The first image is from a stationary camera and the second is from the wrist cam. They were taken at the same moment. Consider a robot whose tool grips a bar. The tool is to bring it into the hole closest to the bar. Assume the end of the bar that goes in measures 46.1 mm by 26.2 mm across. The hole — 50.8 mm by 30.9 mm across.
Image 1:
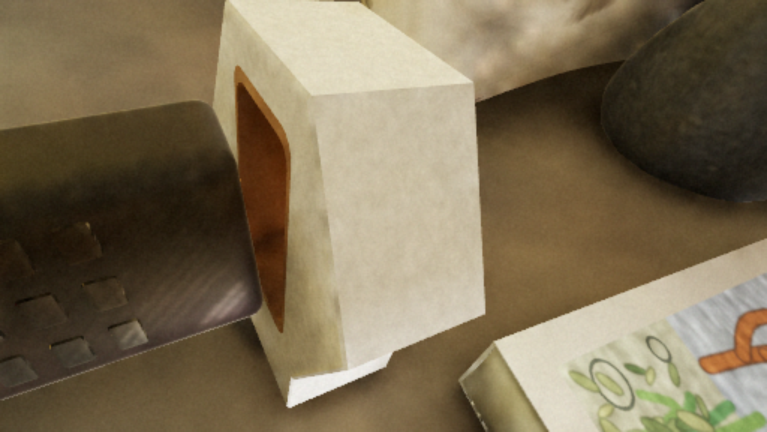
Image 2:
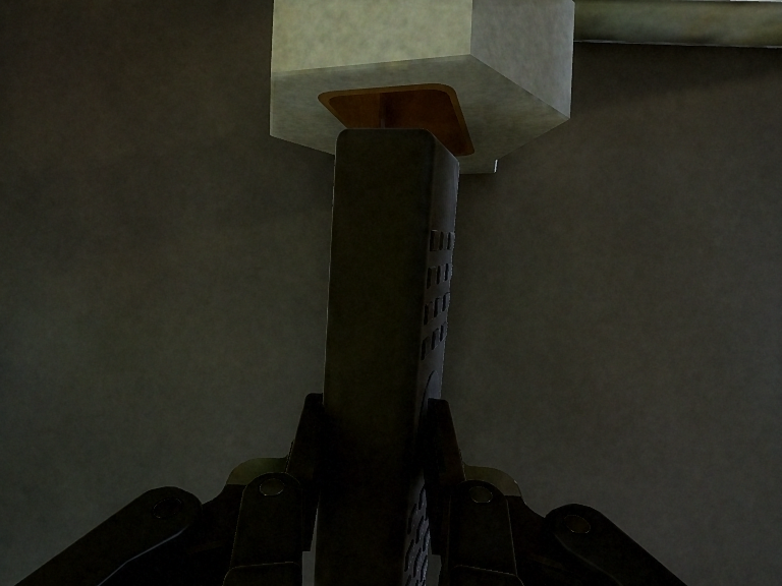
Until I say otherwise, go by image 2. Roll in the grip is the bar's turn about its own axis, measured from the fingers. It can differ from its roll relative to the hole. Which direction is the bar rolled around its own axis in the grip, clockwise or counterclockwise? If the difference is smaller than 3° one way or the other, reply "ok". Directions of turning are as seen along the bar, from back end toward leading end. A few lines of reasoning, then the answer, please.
Across its leading end, its midline runs from (366, 142) to (446, 143)
Square in the fingers, that would run from (363, 139) to (447, 146)
So it's rolled about 19° counterclockwise
So: counterclockwise
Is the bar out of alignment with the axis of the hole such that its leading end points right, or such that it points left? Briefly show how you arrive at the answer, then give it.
Leading end at (405, 142)
50 mm back along its center line: (393, 312)
If it were straight, that would be at (398, 315)
The difference has a component of 4.6 px left
At about 3.37 px/mm, that's 4.6 / 3.37 = 1.4 mm
Its back end leans asin(1.4 / 50) = 2° that way, so its leading end points right
So: right
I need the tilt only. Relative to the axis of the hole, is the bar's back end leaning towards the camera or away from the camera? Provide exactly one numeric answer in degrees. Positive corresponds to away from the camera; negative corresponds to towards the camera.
7
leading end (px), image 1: (241, 211)
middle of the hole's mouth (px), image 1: (259, 209)
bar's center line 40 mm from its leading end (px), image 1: (29, 264)
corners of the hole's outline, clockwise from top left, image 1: (236, 73), (287, 149), (280, 328), (243, 245)
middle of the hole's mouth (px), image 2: (406, 129)
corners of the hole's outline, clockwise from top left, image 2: (322, 97), (446, 87), (469, 153), (381, 156)
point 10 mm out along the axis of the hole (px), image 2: (405, 163)
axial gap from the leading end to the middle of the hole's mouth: 4.1 mm
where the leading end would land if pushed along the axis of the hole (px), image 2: (406, 128)
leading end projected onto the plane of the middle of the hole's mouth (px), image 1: (259, 207)
